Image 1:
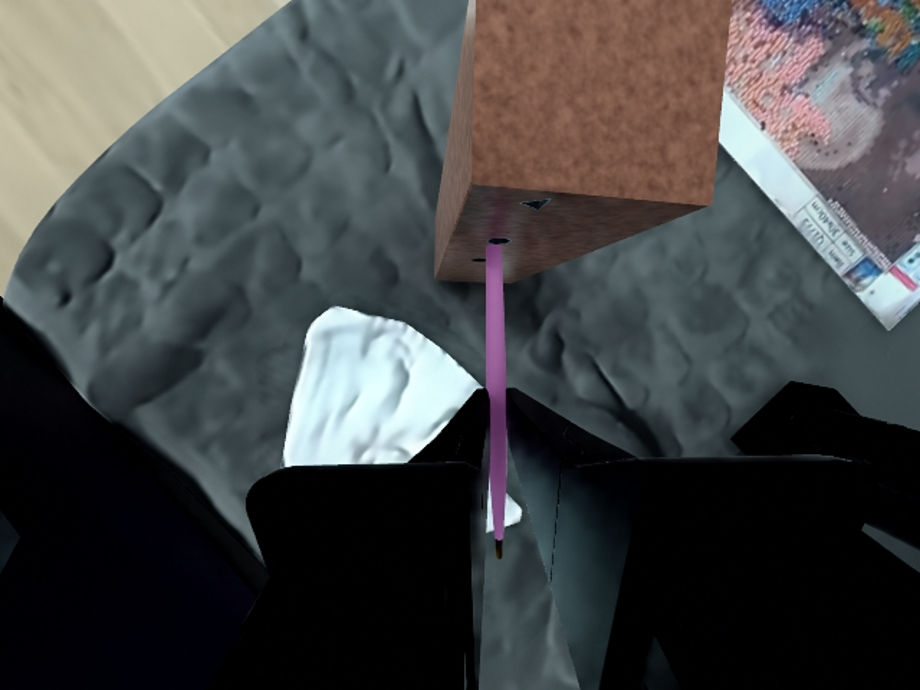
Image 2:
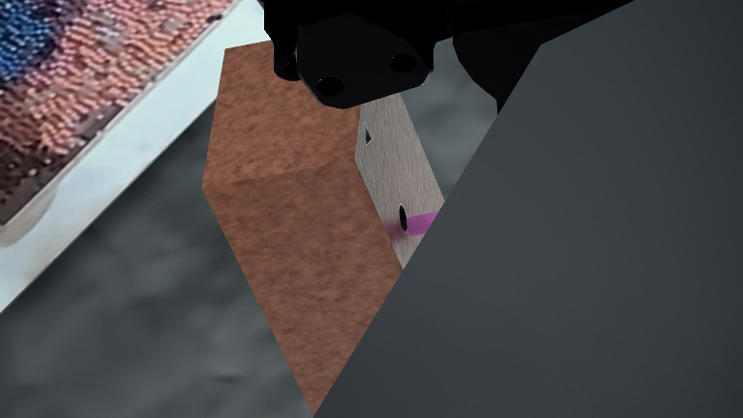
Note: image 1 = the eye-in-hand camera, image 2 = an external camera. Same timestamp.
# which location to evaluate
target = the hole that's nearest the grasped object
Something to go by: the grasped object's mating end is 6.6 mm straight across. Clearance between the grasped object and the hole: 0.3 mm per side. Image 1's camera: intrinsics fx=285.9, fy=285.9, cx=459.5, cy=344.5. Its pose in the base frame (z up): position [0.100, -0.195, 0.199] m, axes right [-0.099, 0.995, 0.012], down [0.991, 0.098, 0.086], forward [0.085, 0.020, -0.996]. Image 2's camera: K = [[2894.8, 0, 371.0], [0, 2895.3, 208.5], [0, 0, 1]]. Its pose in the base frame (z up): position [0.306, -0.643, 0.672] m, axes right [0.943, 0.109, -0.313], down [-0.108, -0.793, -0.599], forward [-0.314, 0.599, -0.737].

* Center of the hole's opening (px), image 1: (498, 241)
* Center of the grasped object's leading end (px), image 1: (493, 245)
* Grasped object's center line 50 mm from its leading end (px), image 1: (496, 387)
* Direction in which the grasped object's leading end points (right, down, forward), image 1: [-0.04, -0.99, -0.15]
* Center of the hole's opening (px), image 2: (403, 218)
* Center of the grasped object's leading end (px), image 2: (408, 227)
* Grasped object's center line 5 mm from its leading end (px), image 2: (427, 223)
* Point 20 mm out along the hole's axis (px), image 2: (475, 205)
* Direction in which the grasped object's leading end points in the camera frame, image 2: [-0.97, 0.18, 0.18]
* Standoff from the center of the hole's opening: 0.8 mm
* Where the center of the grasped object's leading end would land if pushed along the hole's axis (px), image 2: (405, 227)
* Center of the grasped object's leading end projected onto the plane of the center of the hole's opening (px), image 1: (493, 243)

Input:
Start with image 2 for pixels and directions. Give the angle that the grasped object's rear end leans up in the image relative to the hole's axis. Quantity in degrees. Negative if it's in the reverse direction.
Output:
0

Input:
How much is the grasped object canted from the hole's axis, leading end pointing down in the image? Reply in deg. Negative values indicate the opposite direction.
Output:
0

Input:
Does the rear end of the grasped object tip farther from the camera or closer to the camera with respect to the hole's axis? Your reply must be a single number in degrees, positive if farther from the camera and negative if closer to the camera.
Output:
5

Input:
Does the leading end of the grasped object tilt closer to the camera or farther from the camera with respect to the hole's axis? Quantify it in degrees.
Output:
Closer, 5°
